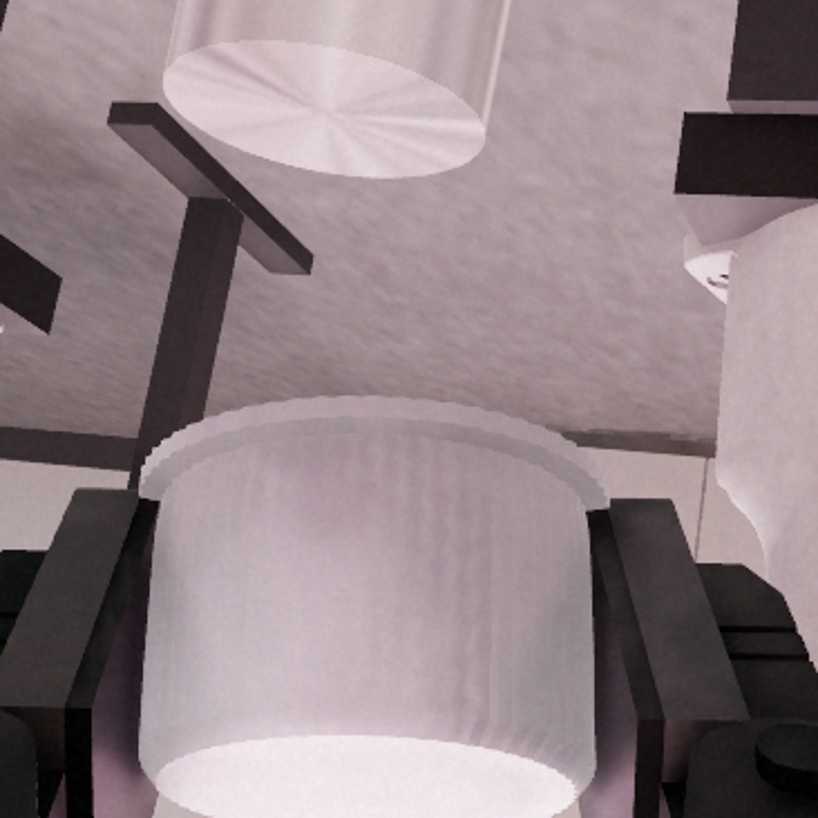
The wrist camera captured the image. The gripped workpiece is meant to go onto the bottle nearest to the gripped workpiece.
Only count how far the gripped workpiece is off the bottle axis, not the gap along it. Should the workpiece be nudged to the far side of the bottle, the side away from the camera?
Yes

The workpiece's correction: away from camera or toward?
Away from the camera.

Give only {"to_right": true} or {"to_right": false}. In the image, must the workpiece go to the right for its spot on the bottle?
{"to_right": false}

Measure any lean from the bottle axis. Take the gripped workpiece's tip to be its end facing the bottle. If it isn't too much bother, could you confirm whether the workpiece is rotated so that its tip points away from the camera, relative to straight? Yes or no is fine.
Yes

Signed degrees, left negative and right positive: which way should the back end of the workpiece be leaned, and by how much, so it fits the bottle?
-7°

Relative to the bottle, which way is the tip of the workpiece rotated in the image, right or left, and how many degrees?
Left, 7 degrees

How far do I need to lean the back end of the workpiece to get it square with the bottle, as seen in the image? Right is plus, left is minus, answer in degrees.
-7°
